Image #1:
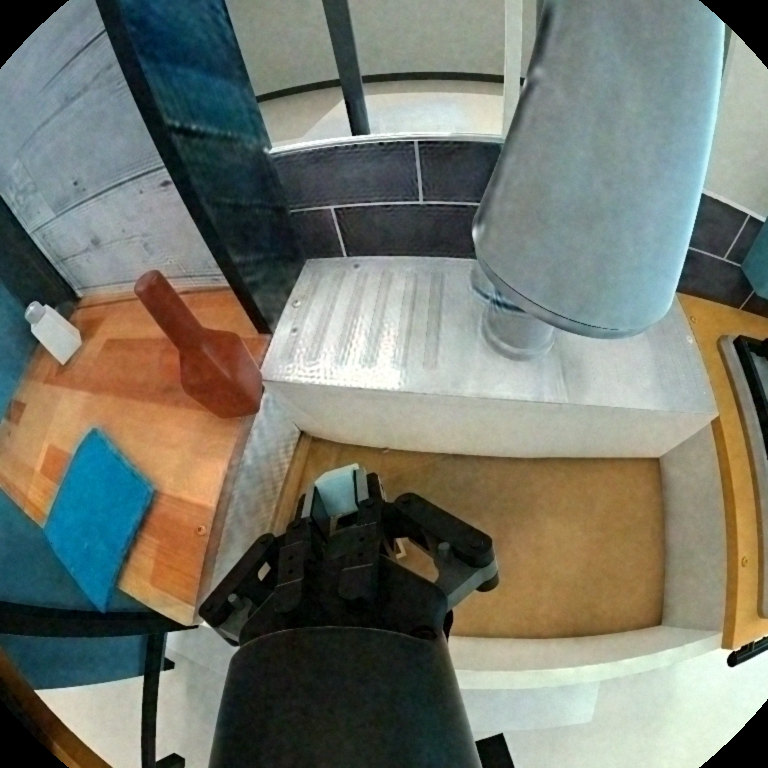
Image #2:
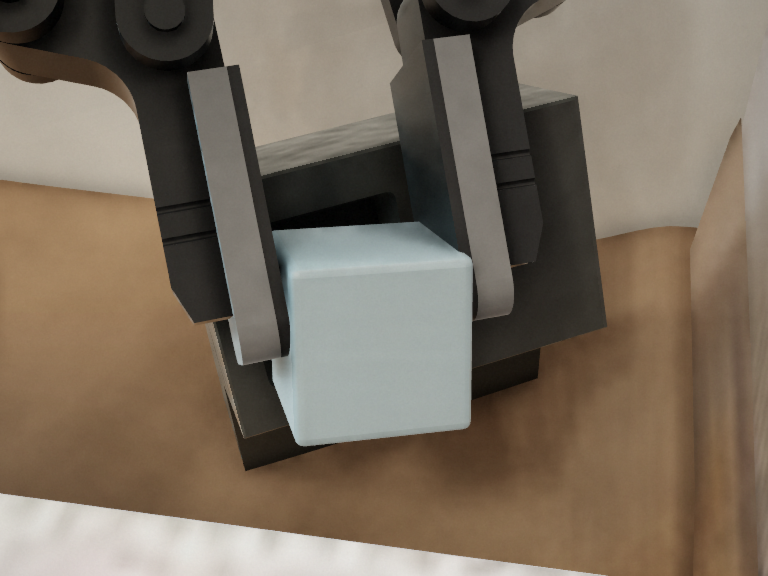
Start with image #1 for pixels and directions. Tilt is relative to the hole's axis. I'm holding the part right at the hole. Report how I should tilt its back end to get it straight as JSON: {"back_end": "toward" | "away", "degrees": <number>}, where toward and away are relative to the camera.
{"back_end": "away", "degrees": 2}
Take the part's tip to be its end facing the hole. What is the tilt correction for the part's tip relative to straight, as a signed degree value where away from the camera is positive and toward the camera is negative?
-2°
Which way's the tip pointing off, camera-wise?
Away from the camera.
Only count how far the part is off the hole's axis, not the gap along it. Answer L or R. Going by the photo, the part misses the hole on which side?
L
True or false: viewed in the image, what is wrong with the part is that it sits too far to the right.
False
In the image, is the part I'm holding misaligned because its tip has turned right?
No
